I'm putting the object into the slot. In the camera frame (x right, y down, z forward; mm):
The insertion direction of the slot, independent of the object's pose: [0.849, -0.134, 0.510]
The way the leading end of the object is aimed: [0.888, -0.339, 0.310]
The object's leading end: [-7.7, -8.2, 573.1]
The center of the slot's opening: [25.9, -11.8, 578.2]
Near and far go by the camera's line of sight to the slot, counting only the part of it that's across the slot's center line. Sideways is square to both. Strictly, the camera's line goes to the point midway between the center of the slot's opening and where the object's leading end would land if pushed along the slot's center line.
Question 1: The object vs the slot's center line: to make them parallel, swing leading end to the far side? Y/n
Yes
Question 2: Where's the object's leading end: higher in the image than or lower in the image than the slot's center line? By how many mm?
Higher, 1 mm
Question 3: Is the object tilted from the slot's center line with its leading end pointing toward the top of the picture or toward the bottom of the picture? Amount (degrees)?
Up, 12°
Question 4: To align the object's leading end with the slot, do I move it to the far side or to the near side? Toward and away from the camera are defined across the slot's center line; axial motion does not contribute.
Near side
